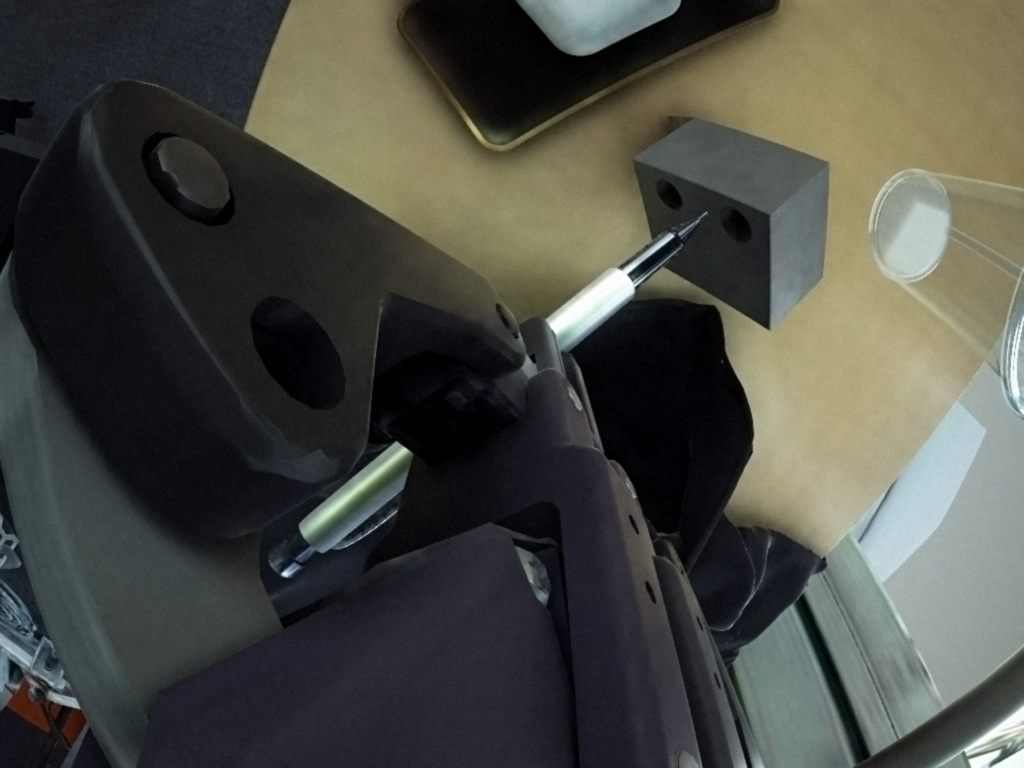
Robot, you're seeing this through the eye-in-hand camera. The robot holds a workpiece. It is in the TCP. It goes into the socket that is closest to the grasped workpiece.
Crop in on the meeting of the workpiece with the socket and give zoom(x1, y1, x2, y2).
zoom(630, 100, 810, 280)
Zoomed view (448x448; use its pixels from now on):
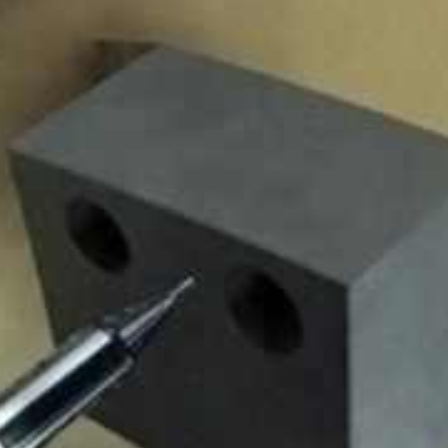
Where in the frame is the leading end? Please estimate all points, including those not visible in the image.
x=191, y=282
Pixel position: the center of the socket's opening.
x=262, y=310
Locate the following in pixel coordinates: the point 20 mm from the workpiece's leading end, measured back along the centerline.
x=76, y=376
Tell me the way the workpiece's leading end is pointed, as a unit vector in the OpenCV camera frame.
[0.76, -0.63, 0.13]
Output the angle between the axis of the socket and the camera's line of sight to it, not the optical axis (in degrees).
53 degrees
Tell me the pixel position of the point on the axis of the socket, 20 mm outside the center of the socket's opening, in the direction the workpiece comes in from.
x=155, y=399
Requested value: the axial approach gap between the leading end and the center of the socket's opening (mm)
8.9 mm
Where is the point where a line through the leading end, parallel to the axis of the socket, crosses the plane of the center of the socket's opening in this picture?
x=238, y=245
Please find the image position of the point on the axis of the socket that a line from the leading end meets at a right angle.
x=216, y=348
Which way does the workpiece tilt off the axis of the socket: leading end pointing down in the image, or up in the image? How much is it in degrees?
Up, 1 degree
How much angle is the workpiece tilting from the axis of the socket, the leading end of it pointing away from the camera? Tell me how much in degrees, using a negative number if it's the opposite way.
1
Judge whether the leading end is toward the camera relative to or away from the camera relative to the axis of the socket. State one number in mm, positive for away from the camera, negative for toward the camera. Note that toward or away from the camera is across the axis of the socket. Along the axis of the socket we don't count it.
-4.5
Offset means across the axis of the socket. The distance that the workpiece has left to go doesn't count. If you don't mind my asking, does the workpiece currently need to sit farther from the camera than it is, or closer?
farther
